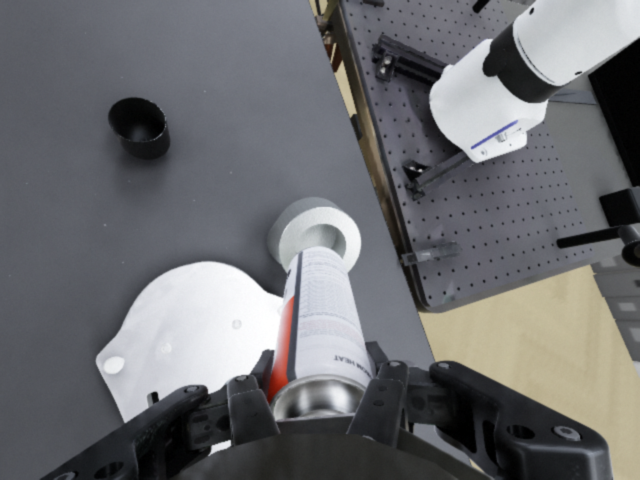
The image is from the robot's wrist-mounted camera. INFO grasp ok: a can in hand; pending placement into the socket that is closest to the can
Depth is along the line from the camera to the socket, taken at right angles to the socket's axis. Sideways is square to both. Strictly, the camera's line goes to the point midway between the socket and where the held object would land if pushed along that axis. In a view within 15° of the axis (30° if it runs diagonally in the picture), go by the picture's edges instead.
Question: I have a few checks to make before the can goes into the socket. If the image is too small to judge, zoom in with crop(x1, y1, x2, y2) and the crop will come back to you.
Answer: crop(190, 150, 510, 470)
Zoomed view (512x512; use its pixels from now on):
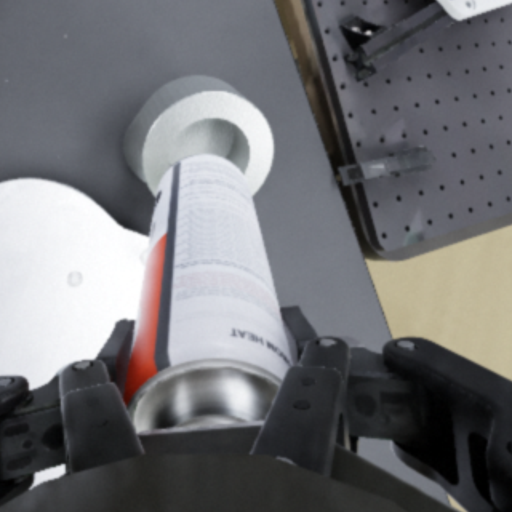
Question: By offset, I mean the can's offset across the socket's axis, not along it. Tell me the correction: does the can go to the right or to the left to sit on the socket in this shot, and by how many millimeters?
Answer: To the right, 14.6 millimeters
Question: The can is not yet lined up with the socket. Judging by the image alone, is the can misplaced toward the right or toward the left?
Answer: Toward the left
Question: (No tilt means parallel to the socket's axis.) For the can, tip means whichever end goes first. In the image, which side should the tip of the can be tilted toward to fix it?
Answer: Left
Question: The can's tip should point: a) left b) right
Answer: a
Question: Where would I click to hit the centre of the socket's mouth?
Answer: x=210, y=157
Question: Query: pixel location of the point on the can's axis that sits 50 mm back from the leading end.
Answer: x=205, y=245
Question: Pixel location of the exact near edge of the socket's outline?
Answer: x=191, y=123
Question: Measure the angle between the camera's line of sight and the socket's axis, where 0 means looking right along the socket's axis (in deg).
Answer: 27°
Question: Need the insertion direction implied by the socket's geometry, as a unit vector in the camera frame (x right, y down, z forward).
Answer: [-0.24, -0.35, 0.91]
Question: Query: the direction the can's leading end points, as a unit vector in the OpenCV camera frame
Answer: [-0.03, -0.37, 0.93]
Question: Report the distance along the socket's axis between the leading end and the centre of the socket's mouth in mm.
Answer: 37.4 mm
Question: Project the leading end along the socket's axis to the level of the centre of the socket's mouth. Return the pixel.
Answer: x=190, y=168
